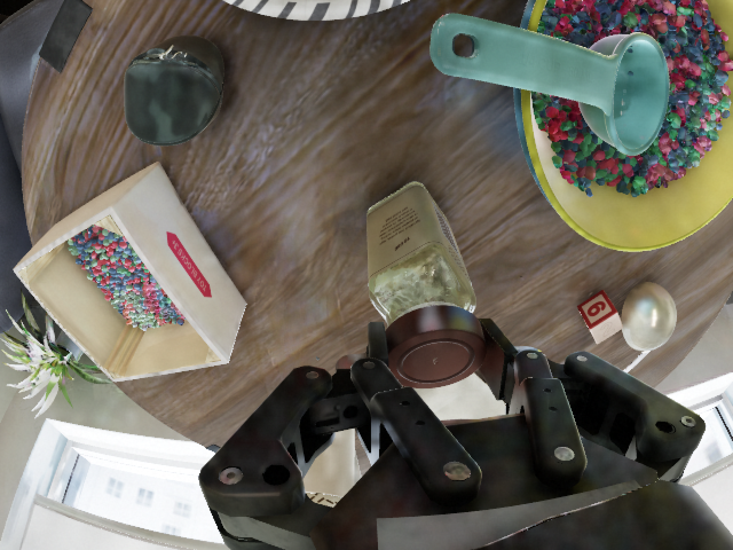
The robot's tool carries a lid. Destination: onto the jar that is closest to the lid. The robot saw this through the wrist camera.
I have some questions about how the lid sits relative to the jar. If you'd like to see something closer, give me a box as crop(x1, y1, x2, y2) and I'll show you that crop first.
crop(330, 240, 490, 400)
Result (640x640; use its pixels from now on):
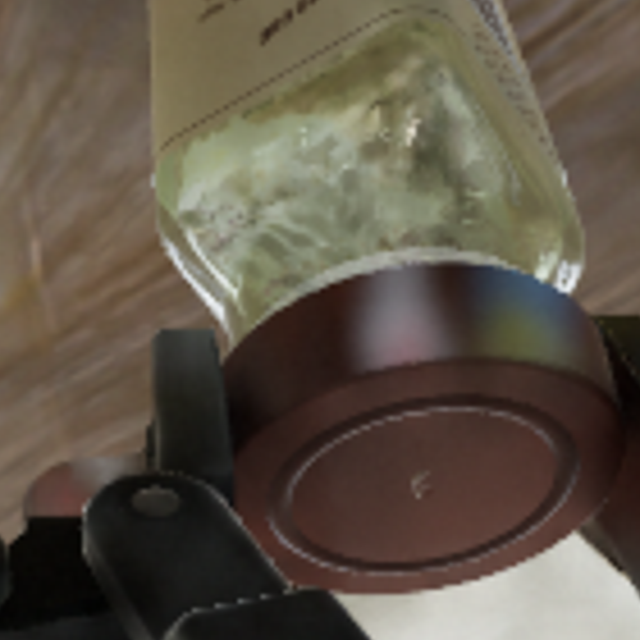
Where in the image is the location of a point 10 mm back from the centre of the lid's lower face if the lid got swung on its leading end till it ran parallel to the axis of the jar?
(420, 468)
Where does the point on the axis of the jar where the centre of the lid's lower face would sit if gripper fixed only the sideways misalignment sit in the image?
(409, 399)
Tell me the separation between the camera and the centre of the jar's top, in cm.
16.8 cm
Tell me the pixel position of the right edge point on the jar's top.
(572, 340)
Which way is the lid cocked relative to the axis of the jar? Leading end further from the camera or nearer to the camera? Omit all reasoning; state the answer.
nearer
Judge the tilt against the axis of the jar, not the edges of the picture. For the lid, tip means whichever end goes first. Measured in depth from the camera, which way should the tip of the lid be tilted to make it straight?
Away from the camera
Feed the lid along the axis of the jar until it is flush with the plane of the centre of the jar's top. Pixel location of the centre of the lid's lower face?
(402, 373)
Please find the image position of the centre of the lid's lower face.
(407, 398)
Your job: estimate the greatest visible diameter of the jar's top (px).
339 px
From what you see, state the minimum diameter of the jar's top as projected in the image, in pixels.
225 px
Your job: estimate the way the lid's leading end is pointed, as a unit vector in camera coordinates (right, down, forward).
[-0.03, -0.68, 0.73]
